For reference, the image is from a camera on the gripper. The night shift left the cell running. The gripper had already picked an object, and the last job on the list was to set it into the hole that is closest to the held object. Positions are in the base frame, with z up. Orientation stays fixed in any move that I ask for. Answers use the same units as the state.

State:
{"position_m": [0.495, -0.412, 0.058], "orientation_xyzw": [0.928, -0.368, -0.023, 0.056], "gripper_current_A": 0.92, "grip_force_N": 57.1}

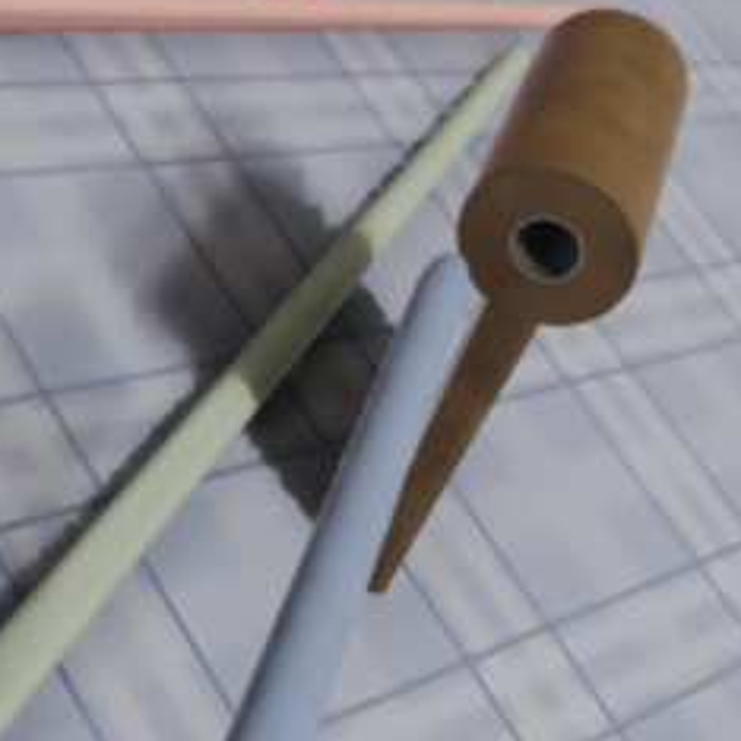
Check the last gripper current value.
0.92 A
